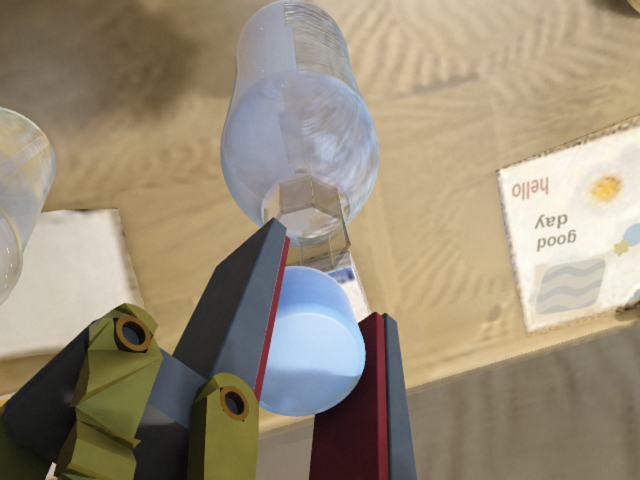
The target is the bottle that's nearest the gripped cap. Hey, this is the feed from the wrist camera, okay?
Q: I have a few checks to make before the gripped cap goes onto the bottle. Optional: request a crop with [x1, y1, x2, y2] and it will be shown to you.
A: [140, 180, 410, 450]
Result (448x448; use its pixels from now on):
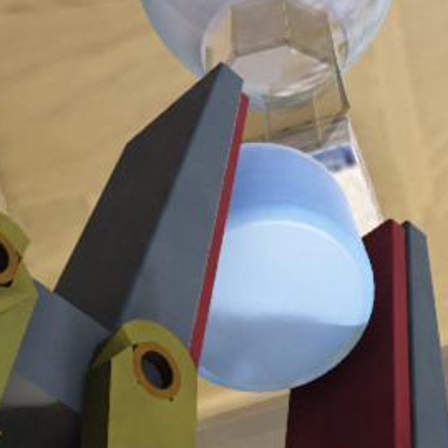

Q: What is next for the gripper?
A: Swing the gripped cap's tail end 5 deg to the left and 10 deg further from the camera, pivoting on its leading end. Shift the gripped cap 6 mm to the right and 5 mm nearer to the camera. Then slide it straight on.

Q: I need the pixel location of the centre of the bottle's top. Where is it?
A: (277, 102)

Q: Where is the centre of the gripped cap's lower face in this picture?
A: (252, 231)

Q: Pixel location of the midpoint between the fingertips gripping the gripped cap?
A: (277, 203)

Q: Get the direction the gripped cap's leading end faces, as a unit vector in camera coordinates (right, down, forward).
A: [-0.14, -0.36, 0.92]

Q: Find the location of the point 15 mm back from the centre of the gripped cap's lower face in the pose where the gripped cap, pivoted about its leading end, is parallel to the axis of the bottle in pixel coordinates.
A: (255, 295)

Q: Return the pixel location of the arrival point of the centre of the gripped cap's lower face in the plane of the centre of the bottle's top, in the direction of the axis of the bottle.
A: (248, 128)
